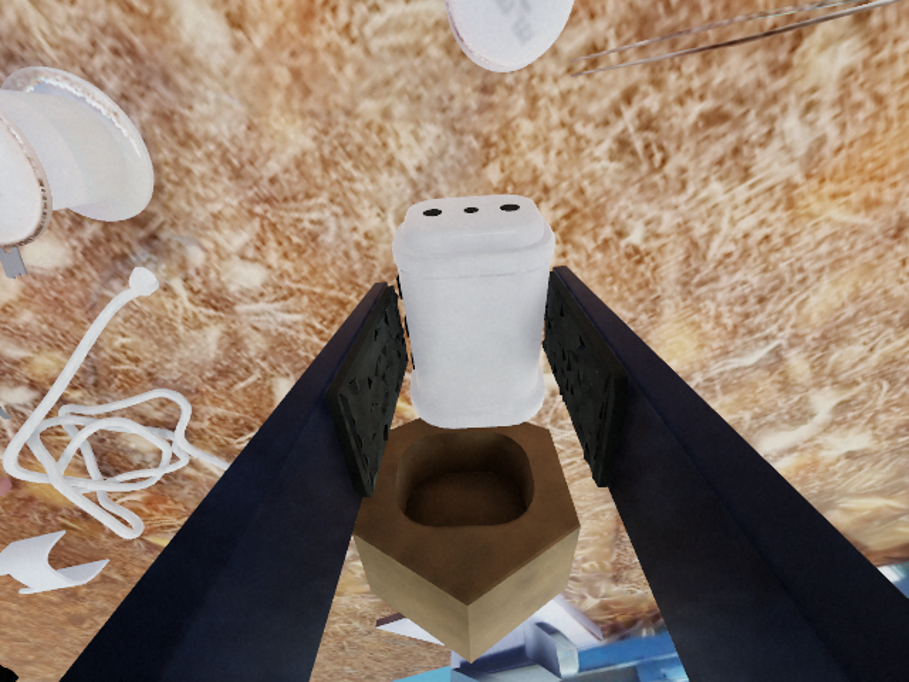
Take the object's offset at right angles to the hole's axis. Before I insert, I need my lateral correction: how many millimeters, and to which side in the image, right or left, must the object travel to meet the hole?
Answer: 5.3 mm, left
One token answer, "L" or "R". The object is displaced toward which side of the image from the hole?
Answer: R
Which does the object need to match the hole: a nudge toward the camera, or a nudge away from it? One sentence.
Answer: It needs a nudge toward the camera.
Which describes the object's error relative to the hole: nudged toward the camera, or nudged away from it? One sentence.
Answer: It's nudged away from the camera.
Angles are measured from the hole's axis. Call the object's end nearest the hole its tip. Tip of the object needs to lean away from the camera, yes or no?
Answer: No
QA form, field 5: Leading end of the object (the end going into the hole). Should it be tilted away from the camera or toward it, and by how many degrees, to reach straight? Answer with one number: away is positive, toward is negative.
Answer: -9.2°
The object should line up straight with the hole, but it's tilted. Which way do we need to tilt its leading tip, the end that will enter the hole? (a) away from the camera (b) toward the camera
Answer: b
